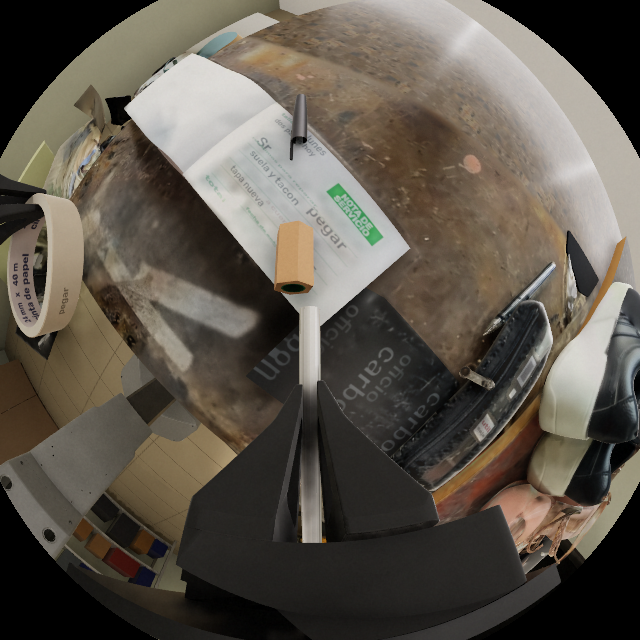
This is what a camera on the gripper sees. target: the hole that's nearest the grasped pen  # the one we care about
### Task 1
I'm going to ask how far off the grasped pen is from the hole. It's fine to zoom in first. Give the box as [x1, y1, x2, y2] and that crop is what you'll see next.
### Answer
[230, 240, 360, 370]
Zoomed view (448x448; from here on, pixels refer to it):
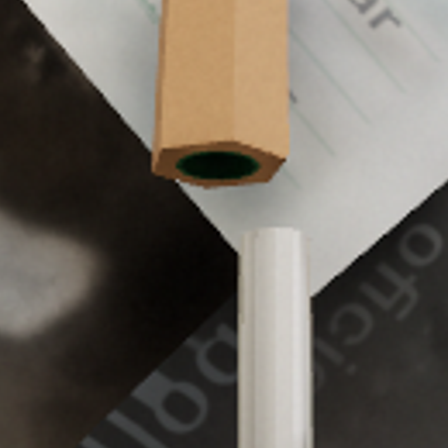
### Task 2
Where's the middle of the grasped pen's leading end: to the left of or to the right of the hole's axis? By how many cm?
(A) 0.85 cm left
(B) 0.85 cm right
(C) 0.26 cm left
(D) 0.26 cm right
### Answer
B
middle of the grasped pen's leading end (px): [275, 237]
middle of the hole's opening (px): [218, 166]
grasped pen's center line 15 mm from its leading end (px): [275, 340]
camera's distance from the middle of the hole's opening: 12.9 cm
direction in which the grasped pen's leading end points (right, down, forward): [-0.01, -0.97, 0.24]
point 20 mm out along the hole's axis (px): [216, 296]
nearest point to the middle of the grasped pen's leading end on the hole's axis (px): [216, 242]
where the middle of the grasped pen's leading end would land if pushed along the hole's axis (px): [275, 160]
